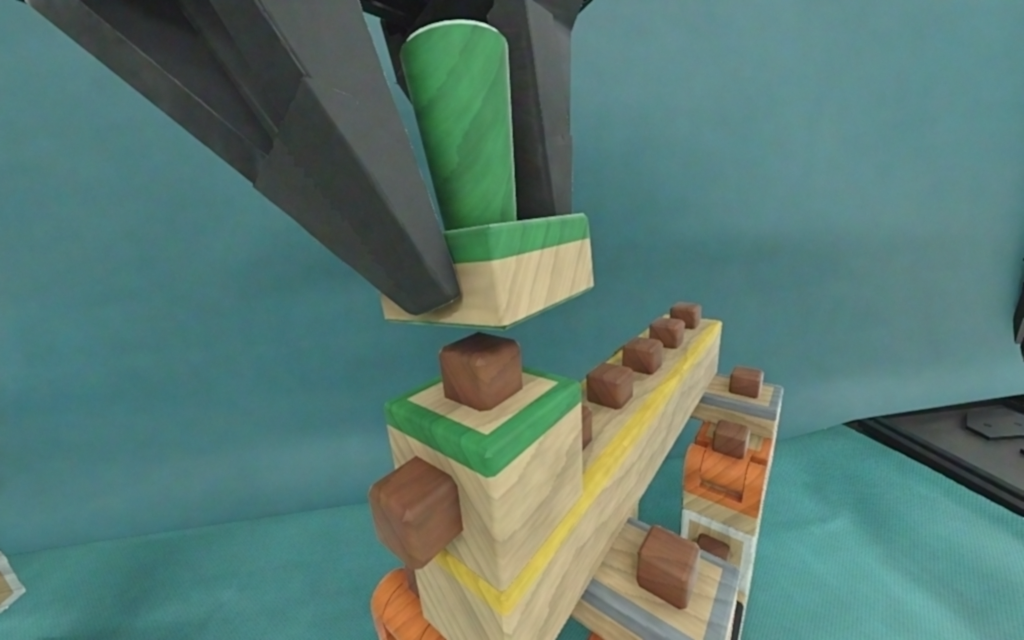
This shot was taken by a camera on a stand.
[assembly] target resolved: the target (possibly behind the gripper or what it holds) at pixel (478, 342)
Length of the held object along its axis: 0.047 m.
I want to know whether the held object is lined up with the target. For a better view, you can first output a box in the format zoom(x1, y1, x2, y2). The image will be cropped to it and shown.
zoom(340, 0, 770, 430)
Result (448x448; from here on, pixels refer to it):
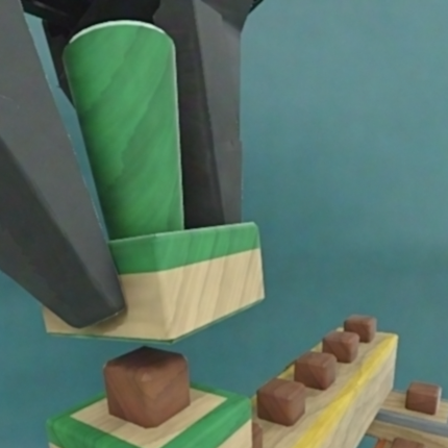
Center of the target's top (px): (144, 357)
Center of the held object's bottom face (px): (159, 318)
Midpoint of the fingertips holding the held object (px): (161, 302)
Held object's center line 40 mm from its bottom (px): (125, 95)
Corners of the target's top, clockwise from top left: (99, 361), (143, 343), (188, 352), (145, 374)
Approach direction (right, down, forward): [0.07, 0.95, 0.29]
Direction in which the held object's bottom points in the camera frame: [0.14, 0.96, 0.24]
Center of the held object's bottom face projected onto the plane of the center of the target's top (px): (162, 354)
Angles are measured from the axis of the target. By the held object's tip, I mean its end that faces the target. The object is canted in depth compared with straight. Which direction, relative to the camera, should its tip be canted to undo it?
Away from the camera
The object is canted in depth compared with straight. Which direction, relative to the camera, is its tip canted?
Toward the camera
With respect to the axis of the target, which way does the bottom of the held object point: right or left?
Right
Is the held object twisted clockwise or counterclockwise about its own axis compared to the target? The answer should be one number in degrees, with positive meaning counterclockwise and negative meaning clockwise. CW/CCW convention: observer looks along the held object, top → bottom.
1.9
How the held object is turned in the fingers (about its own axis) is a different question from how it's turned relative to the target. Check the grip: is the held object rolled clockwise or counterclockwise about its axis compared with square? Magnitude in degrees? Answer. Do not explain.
Counterclockwise, 1.9 degrees
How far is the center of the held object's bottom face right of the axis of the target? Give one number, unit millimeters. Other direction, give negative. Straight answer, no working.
4
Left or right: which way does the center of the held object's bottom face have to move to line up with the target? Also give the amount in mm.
Left, 4 mm
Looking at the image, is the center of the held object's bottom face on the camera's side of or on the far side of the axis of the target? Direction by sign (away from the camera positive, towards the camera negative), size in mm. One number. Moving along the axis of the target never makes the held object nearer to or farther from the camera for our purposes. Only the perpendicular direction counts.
1
